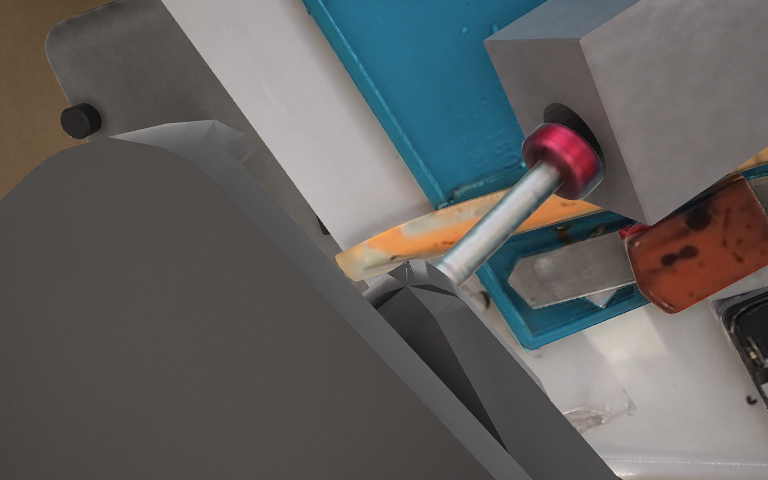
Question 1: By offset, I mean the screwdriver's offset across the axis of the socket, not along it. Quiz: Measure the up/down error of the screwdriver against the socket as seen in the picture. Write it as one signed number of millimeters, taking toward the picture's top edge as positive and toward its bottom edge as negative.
-1 mm
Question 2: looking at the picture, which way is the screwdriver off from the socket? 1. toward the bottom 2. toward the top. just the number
1
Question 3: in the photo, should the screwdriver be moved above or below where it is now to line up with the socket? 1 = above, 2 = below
1
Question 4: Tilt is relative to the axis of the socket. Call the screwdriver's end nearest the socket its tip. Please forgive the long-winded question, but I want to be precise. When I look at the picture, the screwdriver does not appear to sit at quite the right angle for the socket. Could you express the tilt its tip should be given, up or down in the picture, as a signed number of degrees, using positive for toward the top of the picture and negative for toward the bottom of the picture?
-11°
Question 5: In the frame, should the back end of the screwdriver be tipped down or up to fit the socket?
up
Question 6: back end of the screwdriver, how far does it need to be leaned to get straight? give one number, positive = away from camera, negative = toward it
+5°
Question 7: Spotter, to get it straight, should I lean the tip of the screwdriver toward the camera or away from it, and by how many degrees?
Toward the camera, 5°
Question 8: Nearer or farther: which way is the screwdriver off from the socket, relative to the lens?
Nearer
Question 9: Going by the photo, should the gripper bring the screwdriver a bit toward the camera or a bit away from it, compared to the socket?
A bit away from the camera, 4 mm.
